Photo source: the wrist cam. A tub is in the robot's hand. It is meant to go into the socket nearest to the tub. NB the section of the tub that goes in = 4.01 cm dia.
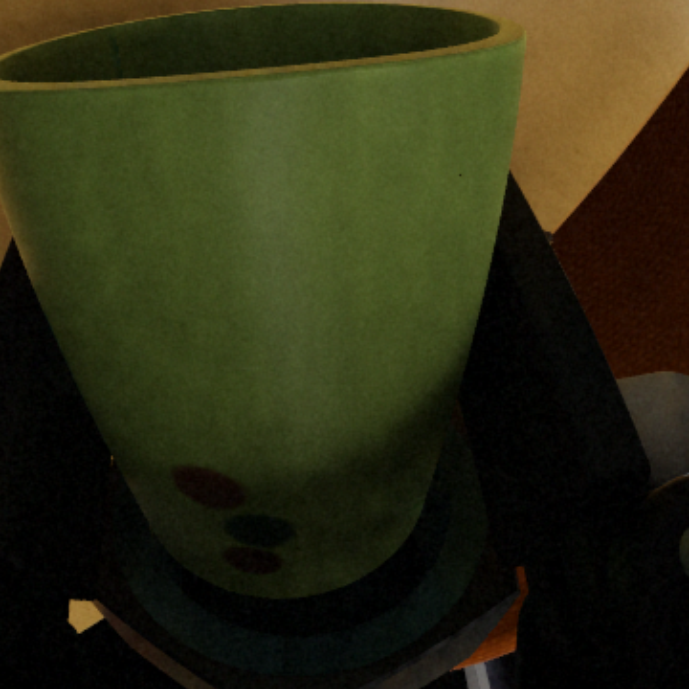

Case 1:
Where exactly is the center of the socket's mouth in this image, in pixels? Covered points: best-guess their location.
(298, 495)
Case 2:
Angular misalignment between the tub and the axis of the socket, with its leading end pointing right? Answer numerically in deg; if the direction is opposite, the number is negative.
1
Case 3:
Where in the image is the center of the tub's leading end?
(284, 480)
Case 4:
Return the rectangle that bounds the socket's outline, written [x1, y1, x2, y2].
[148, 388, 450, 635]
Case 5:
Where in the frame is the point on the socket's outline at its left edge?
(149, 499)
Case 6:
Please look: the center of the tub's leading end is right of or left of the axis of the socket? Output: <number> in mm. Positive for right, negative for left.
-2
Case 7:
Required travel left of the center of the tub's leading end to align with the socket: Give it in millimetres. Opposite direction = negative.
-2
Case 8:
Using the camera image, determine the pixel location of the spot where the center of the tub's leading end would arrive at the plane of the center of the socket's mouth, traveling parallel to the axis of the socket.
(285, 496)
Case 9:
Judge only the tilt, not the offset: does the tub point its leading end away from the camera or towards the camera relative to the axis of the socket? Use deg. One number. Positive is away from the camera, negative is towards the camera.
-4
